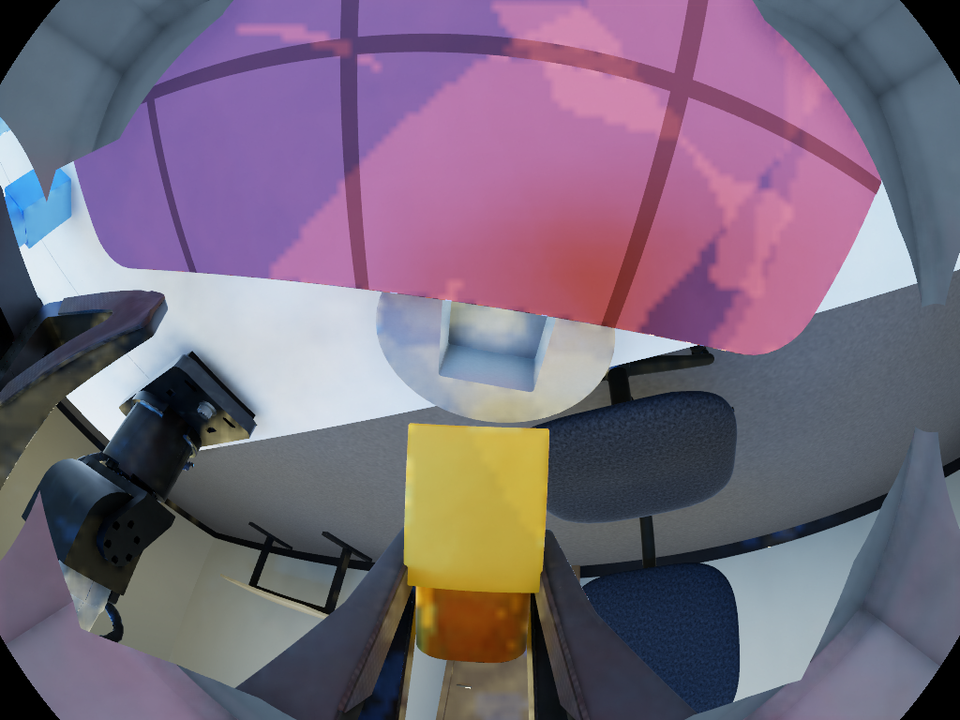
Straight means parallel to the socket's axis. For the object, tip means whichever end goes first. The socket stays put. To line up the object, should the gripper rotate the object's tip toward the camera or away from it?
Rotate the tip 34° away from the camera.
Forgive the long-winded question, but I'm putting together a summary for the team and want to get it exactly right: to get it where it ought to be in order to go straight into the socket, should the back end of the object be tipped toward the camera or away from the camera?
Toward
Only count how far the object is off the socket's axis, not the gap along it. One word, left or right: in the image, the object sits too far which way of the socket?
right
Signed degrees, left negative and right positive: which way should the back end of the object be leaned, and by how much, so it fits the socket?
-8°
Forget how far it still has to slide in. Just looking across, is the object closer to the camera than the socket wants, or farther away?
farther away
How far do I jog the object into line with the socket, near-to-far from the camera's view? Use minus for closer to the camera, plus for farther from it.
-2.2 mm
